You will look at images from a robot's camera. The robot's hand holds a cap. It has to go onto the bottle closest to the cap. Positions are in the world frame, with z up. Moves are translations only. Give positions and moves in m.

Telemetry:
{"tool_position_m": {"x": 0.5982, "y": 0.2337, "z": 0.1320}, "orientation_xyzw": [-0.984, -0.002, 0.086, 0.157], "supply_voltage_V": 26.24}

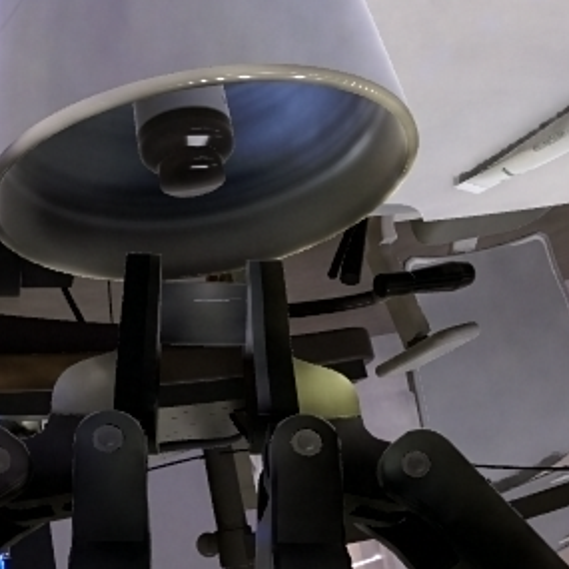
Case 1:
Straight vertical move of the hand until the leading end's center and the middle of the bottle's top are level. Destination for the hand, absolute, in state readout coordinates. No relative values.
{"x": 0.5982, "y": 0.2337, "z": 0.1056}

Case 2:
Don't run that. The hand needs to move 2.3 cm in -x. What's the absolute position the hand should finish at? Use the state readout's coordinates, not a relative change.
{"x": 0.5752, "y": 0.2337, "z": 0.1320}
